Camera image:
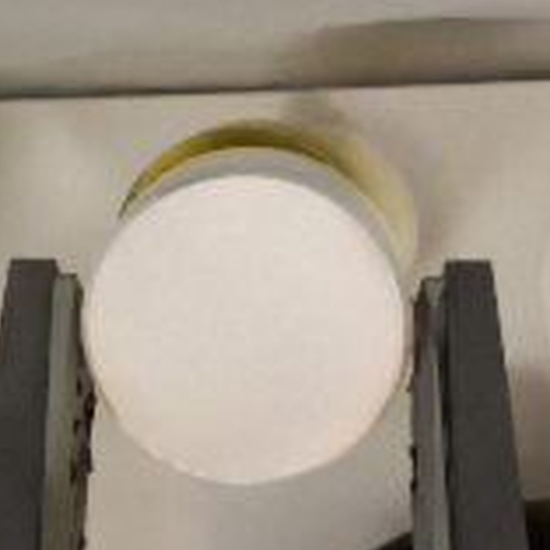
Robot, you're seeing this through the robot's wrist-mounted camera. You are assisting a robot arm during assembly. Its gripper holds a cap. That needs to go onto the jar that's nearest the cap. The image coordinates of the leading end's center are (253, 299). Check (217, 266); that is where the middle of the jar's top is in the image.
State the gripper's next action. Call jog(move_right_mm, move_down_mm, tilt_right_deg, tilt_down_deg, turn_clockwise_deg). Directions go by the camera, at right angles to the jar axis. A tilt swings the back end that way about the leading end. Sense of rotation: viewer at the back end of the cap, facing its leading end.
jog(-7.4, -1.8, -9, -6, 0)
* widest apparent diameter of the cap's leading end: 309 px
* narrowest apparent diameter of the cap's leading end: 297 px
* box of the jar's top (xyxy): [110, 154, 329, 377]
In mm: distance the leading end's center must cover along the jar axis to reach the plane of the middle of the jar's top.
Can't tell exactly when looking along the axis: roughly 2 to 19 mm. A look from the side would settle it.
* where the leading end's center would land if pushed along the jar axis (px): (281, 283)
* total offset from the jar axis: 7.6 mm
